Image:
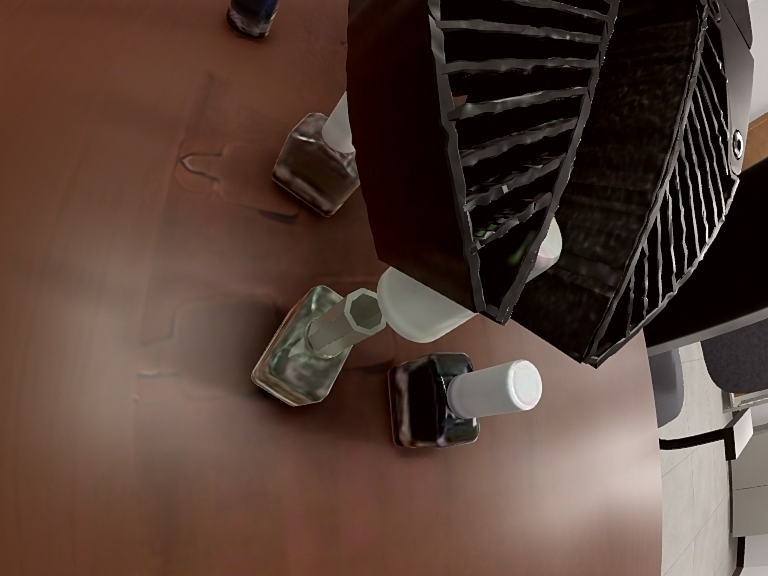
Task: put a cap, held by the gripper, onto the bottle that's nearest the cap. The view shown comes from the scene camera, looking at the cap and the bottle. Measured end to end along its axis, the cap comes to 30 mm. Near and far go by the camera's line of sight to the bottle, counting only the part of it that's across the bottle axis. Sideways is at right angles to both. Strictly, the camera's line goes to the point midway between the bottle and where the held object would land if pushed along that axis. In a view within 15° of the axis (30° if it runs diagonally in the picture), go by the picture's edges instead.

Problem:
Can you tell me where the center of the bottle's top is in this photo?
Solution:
(366, 311)
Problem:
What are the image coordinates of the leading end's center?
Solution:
(414, 302)
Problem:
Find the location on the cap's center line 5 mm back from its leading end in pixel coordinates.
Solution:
(429, 291)
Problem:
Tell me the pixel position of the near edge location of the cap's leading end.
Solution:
(385, 320)
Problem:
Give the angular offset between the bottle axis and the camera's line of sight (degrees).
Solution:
32°
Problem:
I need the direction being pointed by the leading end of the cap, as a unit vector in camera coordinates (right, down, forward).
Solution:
[-0.49, 0.44, 0.75]
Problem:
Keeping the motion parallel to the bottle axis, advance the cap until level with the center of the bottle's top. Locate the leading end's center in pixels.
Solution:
(360, 332)
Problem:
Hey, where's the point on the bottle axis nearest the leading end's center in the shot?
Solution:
(419, 278)
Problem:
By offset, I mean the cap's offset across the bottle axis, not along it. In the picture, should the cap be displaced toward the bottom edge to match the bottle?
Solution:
No
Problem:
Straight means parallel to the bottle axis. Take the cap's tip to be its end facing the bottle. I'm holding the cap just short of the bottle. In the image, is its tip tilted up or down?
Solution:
Down
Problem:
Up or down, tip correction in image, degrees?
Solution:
Up 6°
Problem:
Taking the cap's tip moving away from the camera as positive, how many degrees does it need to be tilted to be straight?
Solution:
4°
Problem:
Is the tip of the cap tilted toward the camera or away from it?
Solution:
toward
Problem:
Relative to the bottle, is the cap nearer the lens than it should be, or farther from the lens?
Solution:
Nearer
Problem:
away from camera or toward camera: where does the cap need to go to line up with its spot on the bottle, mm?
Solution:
away from camera, 4.4 mm
